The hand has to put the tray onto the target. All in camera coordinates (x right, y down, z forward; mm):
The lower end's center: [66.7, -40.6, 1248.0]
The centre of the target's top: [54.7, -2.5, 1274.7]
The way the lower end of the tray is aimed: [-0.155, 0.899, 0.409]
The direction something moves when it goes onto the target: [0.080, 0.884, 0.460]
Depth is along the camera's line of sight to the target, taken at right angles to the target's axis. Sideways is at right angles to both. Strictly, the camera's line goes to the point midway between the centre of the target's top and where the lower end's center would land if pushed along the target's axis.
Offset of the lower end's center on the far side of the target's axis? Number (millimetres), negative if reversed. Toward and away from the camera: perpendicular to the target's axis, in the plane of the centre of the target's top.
-5.9
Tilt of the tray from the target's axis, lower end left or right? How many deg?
Left, 13°
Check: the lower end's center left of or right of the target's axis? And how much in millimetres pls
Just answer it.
Right, 15.7 mm
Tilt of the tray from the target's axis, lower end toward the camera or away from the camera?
Toward
